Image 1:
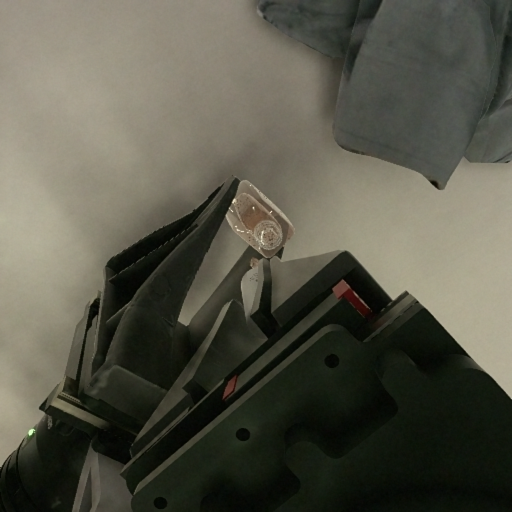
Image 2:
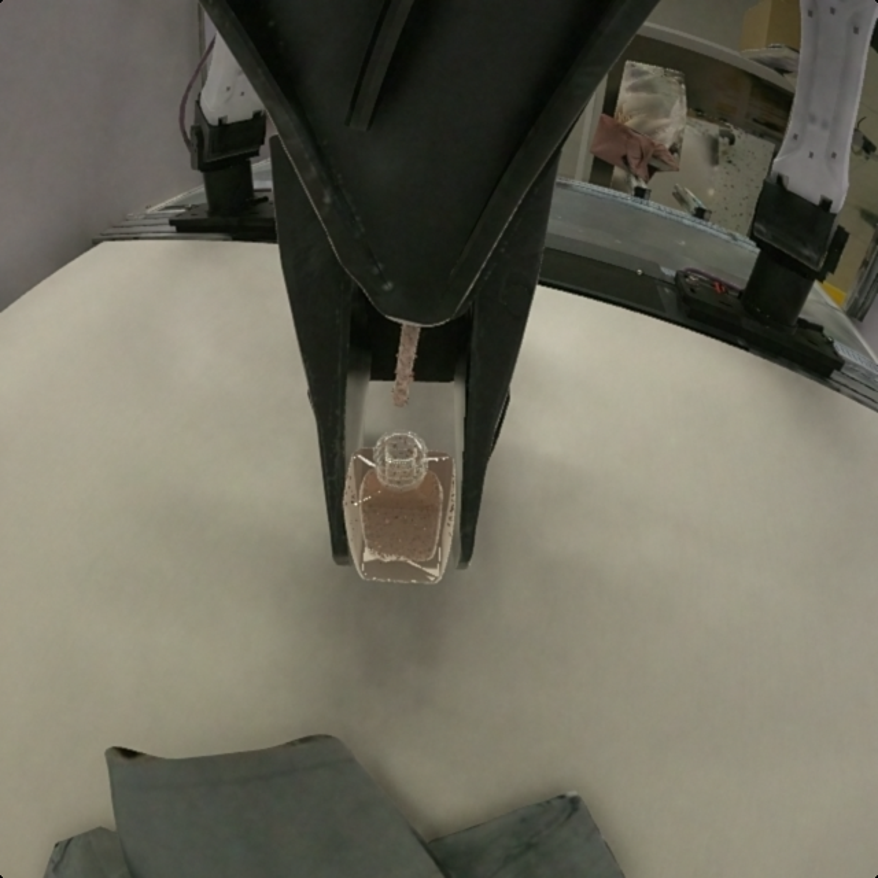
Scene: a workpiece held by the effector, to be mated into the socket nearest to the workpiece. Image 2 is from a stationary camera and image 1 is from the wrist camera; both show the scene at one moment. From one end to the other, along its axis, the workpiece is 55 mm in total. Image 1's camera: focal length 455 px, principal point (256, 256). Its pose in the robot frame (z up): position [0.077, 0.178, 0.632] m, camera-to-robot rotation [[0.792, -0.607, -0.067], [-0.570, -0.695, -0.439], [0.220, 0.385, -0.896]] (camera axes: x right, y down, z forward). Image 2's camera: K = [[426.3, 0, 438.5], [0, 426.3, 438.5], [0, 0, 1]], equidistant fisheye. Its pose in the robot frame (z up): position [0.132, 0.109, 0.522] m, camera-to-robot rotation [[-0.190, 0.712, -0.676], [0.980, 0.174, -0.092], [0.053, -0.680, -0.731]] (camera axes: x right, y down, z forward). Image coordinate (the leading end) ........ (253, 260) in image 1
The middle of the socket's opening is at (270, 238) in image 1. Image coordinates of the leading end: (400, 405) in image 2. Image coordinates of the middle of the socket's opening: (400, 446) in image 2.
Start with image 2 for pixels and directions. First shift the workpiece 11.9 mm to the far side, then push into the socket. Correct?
No. That move goes the wrong way. Tilt the workpiece's rear end 8° left and 3° to the near side, pivoting on its leading end. Move the workpiece 11.9 mm to the near side. Then guide it straight in.
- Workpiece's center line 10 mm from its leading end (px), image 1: (255, 269)
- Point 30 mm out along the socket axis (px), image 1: (290, 266)
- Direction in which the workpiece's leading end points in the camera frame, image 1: [-0.09, -0.35, 0.93]
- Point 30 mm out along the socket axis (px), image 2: (399, 325)
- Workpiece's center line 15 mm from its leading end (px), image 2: (408, 350)
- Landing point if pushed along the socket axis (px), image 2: (400, 408)
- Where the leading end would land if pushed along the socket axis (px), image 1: (253, 259)
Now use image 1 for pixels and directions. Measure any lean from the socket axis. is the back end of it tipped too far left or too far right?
left
